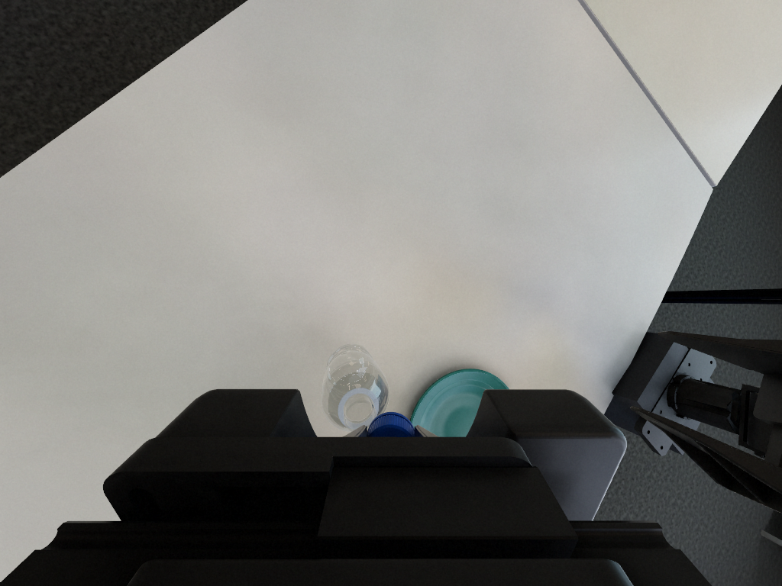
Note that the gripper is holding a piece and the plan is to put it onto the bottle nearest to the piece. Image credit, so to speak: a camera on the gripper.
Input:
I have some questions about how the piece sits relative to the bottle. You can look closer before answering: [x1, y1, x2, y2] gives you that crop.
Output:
[340, 360, 460, 480]
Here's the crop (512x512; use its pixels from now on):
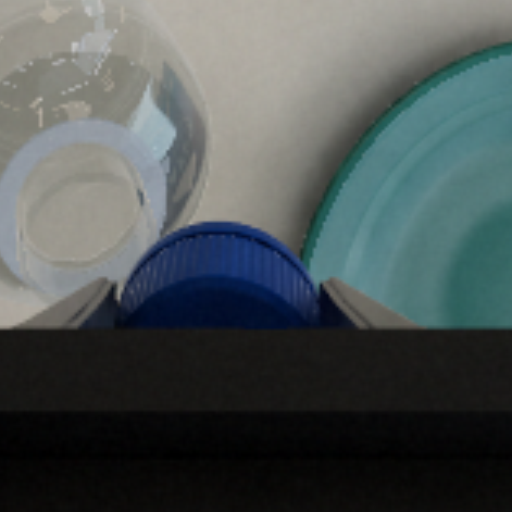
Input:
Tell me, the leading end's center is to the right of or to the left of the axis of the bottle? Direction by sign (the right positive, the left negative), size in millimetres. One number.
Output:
+16
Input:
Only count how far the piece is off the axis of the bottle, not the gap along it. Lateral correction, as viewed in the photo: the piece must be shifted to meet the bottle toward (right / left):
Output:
Left
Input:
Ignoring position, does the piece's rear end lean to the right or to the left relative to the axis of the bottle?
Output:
Left
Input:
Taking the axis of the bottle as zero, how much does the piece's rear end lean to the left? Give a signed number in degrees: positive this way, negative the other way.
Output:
+15
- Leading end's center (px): (220, 324)
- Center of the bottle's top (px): (88, 241)
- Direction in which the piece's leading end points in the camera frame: [0.03, 0.01, 1.00]
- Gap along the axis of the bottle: 30 mm
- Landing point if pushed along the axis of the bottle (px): (179, 224)
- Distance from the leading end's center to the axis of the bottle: 16 mm
